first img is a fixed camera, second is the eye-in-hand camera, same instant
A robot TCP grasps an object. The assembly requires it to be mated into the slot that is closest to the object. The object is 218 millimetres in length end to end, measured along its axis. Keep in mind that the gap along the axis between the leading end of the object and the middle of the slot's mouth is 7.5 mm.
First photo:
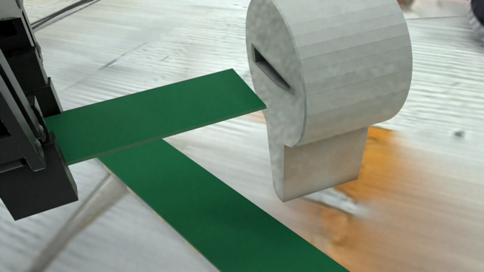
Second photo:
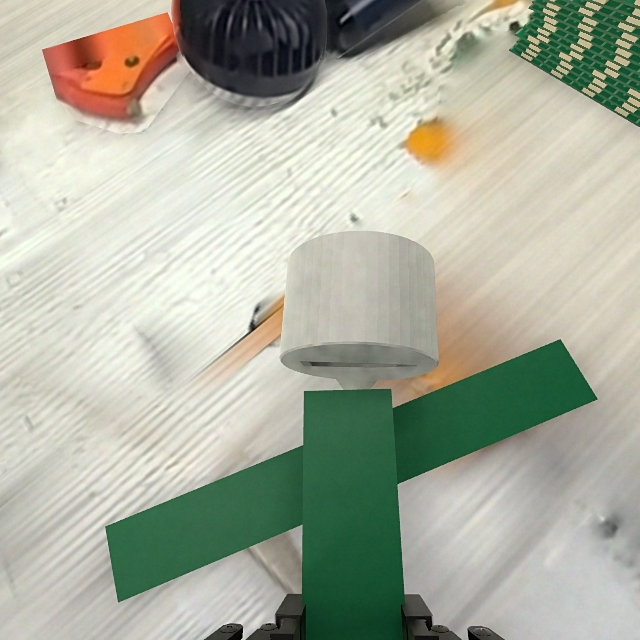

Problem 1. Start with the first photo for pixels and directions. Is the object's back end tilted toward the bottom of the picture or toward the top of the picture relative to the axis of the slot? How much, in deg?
Down, 1 degree
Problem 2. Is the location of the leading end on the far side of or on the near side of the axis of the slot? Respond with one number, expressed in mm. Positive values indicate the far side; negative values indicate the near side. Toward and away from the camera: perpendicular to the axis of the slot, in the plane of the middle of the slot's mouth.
+6
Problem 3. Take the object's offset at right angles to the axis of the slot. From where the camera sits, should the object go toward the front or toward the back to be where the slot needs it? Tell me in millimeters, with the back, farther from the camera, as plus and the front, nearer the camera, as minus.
-6 mm
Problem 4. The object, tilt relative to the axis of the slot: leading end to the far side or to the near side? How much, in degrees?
Far side, 3 degrees
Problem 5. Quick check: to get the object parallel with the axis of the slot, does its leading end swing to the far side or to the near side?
Near side
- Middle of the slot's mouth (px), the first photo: (271, 73)
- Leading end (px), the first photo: (248, 89)
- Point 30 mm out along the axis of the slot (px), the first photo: (187, 93)
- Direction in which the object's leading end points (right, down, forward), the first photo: [0.92, -0.28, 0.26]
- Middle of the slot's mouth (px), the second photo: (357, 365)
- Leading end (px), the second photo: (347, 389)
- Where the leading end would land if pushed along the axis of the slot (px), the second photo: (348, 369)
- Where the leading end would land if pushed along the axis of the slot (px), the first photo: (268, 84)
